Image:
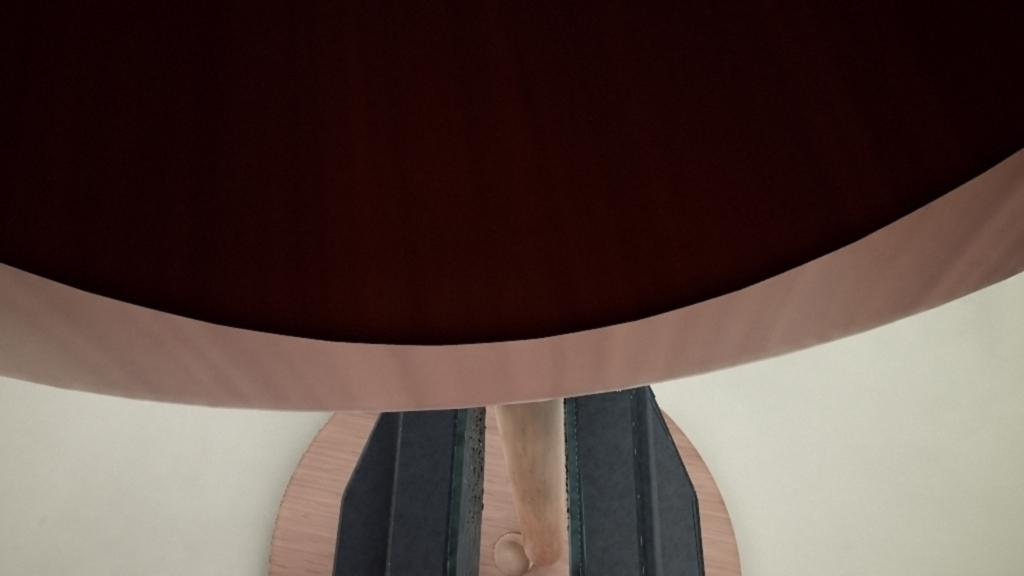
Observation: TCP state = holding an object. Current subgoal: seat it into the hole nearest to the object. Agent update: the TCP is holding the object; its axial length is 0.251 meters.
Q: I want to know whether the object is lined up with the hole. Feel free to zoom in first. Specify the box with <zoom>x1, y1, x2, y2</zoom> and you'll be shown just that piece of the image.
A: <zoom>460, 426, 610, 576</zoom>
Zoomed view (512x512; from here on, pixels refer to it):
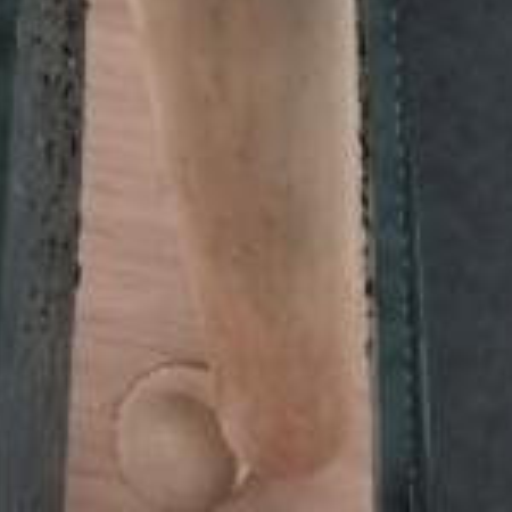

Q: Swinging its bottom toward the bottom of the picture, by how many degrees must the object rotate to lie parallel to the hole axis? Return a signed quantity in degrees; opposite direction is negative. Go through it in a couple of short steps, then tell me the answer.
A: Bottom at (287, 410)
50 mm back along its center line: (272, 271)
If it were straight, that would be at (411, 243)
The difference has a component of 29.7 px toward the bottom of the picture
At about 13.57 px/mm, that's 29.7 / 13.57 = 2.2 mm
Its top leans asin(2.2 / 50) = 3° that way, so its bottom points toward the top of the picture
Answer: 3

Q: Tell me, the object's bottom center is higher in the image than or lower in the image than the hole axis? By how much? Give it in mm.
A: 1.1 mm higher

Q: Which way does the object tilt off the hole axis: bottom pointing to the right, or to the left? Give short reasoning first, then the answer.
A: Bottom at (287, 410)
50 mm back along its center line: (272, 271)
If it were straight, that would be at (411, 243)
The difference has a component of 137.7 px to the left
At about 13.46 px/mm, that's 137.7 / 13.46 = 10.2 mm
Its top leans asin(10.2 / 50) = 12° that way, so its bottom points to the right
Answer: right
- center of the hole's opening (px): (187, 435)
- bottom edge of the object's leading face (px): (288, 481)
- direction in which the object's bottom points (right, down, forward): [0.06, 0.47, 0.88]
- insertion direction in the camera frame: [-0.15, 0.51, 0.85]
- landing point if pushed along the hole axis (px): (275, 426)
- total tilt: 12 deg
